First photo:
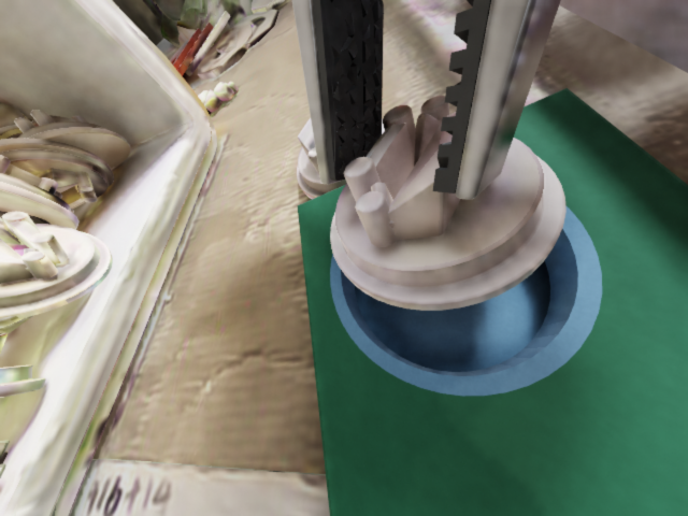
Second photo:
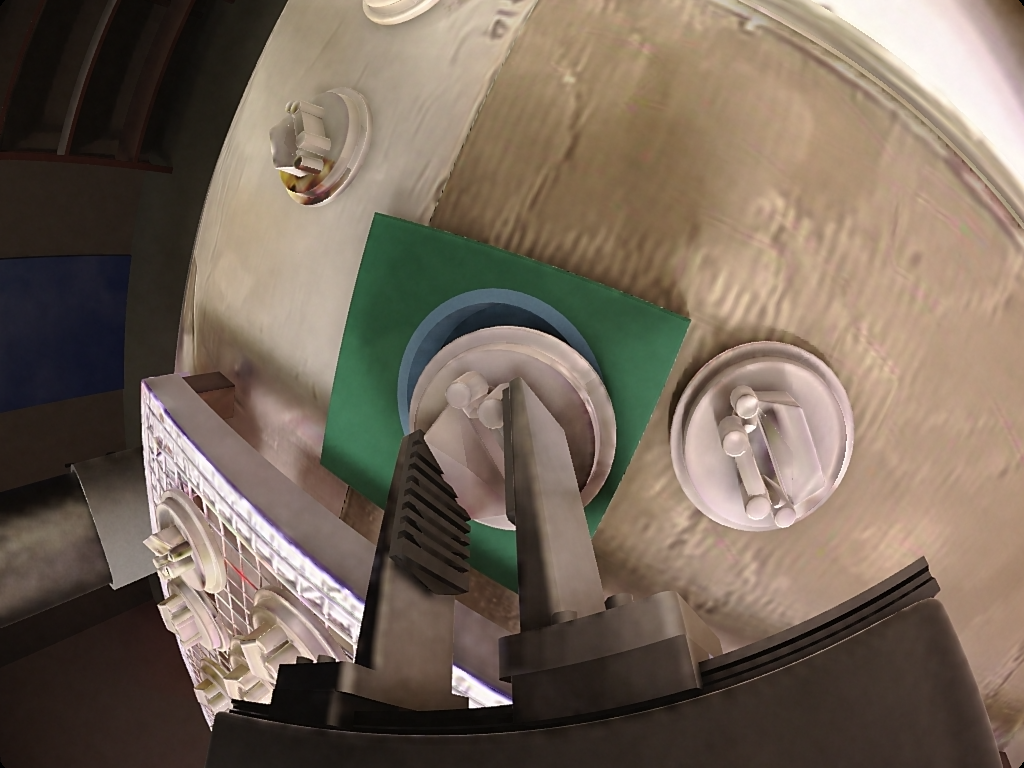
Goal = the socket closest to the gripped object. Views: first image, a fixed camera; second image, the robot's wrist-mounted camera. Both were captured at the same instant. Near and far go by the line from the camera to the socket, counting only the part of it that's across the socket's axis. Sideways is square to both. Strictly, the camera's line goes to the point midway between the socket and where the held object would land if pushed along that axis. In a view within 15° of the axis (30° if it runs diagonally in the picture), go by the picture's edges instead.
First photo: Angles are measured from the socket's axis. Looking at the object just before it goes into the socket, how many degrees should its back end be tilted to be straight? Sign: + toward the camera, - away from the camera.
+10°
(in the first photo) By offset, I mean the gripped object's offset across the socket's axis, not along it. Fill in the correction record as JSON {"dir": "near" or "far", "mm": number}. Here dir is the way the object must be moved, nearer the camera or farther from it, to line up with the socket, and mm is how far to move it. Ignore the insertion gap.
{"dir": "near", "mm": 12.2}
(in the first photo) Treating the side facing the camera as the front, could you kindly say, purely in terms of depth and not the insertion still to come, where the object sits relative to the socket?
Behind it
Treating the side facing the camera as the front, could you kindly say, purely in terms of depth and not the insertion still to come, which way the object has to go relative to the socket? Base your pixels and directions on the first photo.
Toward the front
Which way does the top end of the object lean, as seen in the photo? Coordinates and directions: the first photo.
Left
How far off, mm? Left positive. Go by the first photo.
3.3 mm
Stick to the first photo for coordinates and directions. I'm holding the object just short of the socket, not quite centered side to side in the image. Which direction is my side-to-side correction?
Rightward.
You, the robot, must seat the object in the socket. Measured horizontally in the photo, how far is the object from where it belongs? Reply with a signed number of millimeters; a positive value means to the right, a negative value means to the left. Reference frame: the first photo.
-3.3 mm
